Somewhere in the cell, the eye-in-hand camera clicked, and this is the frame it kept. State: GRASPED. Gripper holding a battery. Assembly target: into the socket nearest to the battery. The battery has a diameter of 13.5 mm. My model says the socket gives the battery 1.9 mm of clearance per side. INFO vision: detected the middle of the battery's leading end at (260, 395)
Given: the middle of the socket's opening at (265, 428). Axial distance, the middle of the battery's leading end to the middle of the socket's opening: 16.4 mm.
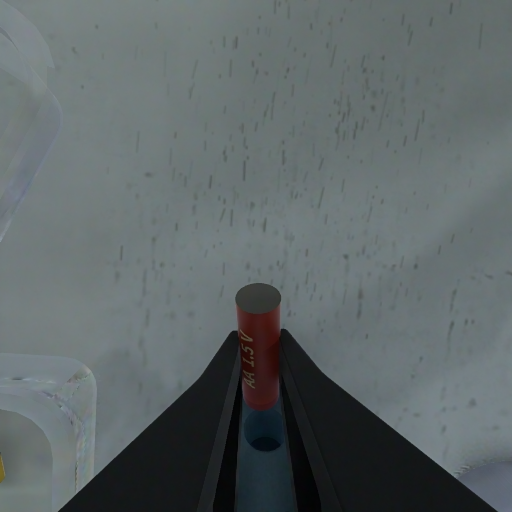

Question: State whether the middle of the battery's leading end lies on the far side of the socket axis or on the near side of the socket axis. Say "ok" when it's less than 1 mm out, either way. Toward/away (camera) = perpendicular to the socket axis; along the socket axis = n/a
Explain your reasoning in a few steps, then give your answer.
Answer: Leading end at (260, 395), socket at (265, 428)
Gap along the axis ≈ 16.4 mm
Pushed straight in, it lands at (261, 418)
Its miss has a component of 9.7 px to the far side
Scale that way ≈ 2.46 px/mm
Offset = 9.7 / 2.46 = 3.9 mm
Final answer: far side

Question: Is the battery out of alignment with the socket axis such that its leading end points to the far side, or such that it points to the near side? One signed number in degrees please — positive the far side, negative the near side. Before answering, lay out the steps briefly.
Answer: If it were straight, the battery would be seen about 32° from end-on
It's seen about 32° from end-on
Its back end leans 32 - 32 = 0°
Final answer: 0
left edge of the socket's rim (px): (243, 428)
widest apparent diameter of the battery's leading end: 36 px
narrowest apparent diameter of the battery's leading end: 33 px
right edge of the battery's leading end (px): (278, 395)
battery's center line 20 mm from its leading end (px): (260, 361)
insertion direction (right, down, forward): [0.02, 0.83, 0.56]
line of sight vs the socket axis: 28°
